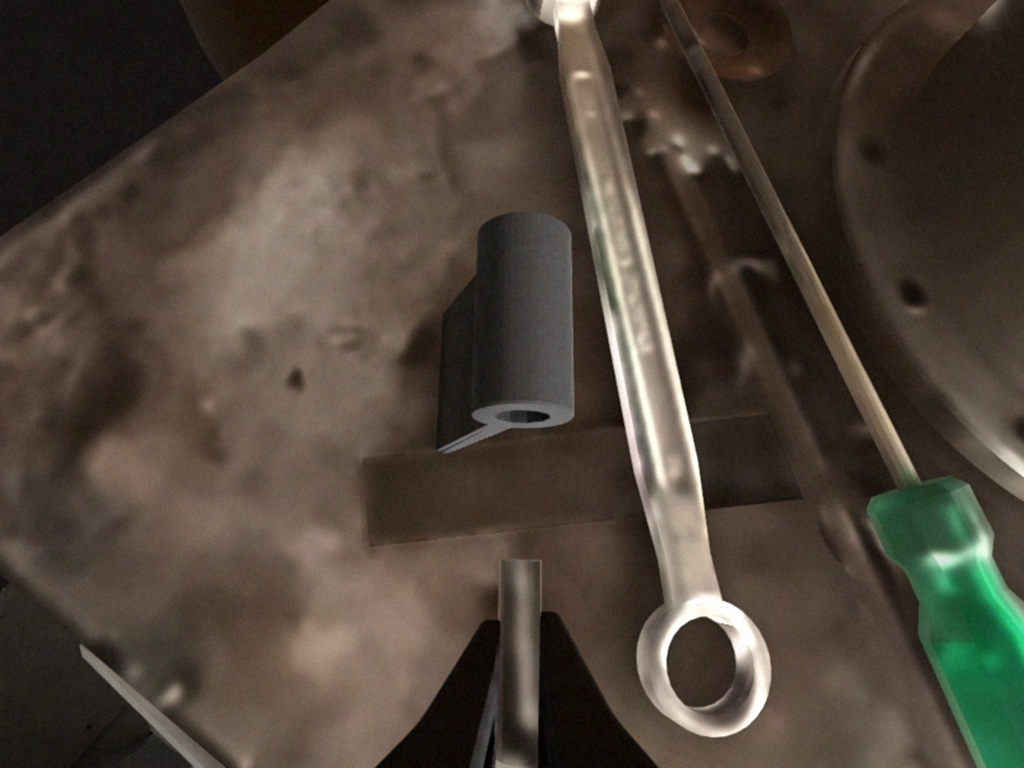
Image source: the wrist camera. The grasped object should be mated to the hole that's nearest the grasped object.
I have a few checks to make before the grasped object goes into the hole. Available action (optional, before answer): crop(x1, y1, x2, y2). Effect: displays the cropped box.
crop(330, 270, 820, 760)
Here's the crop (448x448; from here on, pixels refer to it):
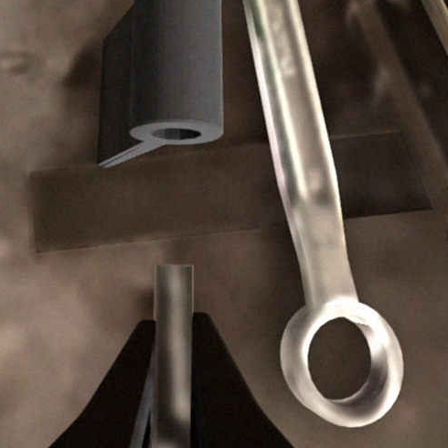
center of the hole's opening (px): x=175, y=134
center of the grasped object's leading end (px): x=174, y=265
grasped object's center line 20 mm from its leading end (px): x=173, y=371
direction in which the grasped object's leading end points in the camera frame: [0.01, -0.96, 0.26]
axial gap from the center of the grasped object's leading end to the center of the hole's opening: 28.0 mm
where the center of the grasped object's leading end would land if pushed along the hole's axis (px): x=175, y=132
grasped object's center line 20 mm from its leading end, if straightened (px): x=172, y=372
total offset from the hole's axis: 1.7 mm
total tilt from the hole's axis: 2 degrees
